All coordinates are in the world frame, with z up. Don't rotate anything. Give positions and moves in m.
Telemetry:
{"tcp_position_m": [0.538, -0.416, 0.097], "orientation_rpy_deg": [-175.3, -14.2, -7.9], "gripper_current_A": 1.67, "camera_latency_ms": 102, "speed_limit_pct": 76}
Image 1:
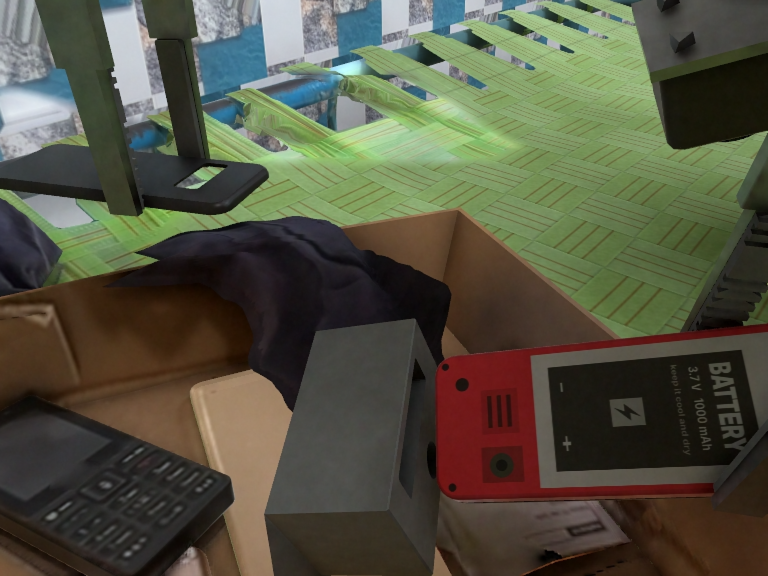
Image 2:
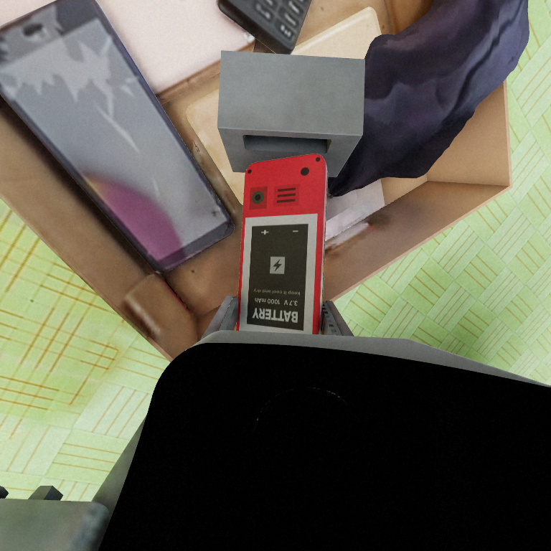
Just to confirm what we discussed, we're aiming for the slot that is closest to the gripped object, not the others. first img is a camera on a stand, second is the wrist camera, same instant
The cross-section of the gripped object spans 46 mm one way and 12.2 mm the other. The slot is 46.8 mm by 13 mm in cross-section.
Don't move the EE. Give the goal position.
[0.538, -0.416, 0.097]
